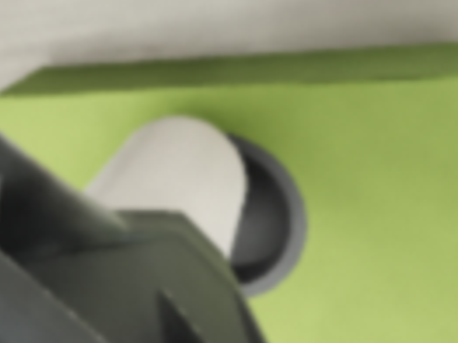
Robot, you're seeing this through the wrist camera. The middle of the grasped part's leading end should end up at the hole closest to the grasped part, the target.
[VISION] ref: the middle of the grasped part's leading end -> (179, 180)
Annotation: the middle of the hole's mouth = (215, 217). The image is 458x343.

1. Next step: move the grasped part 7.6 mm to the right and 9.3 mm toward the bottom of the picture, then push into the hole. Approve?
Not yet. Swing the grasped part's rear end 6.5 deg to the left and 4.7 deg toward the bottom of the picture, pivoting on its leading end. Then make that move, and slide it straight in.
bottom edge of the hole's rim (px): (214, 286)
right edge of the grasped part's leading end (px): (245, 186)
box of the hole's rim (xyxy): [144, 146, 291, 286]
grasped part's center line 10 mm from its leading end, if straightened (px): (166, 197)
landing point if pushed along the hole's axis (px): (183, 175)
